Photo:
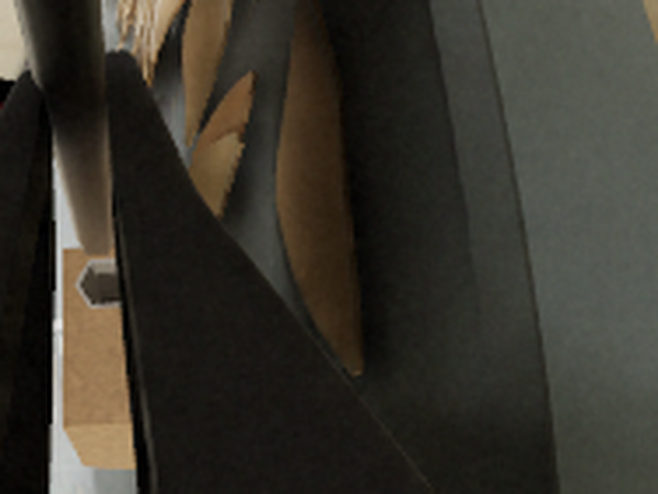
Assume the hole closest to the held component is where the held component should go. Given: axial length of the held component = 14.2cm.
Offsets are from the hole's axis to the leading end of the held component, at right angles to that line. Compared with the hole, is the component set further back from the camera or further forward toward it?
Further forward
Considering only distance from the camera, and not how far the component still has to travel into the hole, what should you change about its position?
Move it farther from the camera
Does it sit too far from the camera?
No.
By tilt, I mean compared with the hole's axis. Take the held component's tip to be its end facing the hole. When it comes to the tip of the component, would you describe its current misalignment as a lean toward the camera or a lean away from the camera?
Away
